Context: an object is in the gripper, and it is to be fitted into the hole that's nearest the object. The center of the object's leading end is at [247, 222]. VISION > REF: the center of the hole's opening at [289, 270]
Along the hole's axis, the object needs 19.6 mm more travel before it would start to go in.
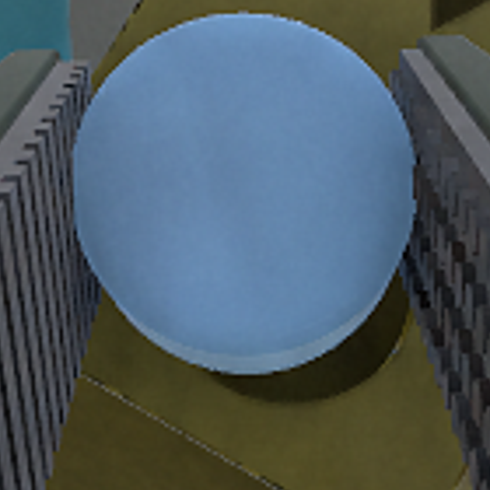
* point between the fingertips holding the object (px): [244, 165]
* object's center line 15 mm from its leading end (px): [244, 189]
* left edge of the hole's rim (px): [155, 269]
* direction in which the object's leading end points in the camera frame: [-0.03, 0.07, 1.00]
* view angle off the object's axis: 12°
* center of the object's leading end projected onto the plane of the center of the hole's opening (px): [249, 259]
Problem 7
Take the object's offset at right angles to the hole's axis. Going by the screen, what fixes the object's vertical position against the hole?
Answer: Bring it lower
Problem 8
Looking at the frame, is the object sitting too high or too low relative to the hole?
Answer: Too high
